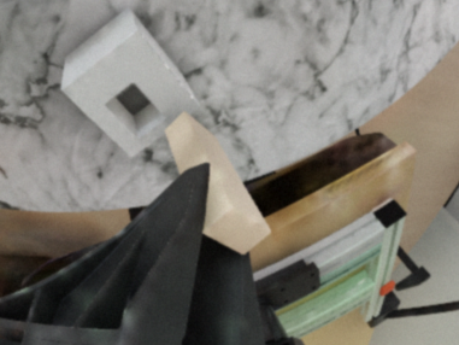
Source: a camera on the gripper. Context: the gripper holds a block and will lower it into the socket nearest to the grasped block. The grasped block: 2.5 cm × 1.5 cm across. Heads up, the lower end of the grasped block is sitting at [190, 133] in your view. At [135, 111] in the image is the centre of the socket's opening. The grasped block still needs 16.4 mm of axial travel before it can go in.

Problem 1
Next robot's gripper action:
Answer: Swing the block's tail end 4 degrees farther from the camera, pivoting on its leading end. Roll it 9 degrees clockwise, as seen from its tail end. Shift the block 23.5 mm left and 13.8 mm closer to the camera. Then slide it straight in.
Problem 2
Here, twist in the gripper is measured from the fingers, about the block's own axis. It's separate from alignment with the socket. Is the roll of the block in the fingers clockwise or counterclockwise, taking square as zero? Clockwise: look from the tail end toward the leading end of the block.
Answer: counterclockwise
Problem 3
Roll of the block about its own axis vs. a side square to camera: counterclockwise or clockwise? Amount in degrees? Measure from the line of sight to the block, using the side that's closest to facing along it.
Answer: counterclockwise, 22 degrees
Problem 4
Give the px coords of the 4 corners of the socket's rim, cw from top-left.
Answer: [104, 104], [133, 82], [166, 118], [138, 138]
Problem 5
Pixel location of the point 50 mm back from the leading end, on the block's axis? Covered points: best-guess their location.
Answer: [218, 192]
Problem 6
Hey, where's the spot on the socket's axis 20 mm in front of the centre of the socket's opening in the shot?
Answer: [141, 132]
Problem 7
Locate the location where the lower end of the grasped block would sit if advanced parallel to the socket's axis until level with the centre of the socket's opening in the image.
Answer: [183, 117]
